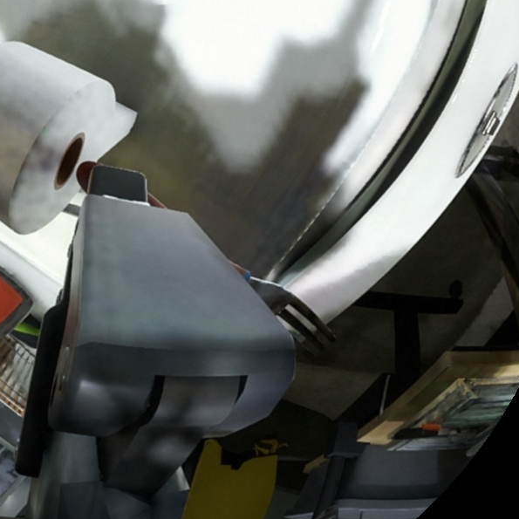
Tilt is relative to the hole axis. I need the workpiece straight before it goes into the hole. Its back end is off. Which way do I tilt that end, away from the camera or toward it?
Away from the camera.

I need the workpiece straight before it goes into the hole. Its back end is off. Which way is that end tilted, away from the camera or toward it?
Toward the camera.

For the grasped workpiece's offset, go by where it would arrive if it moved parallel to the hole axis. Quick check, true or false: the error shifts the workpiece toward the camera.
False

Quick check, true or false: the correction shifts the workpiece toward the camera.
True

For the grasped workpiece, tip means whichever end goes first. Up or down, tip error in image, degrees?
Up 5°

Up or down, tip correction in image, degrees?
Down 5°
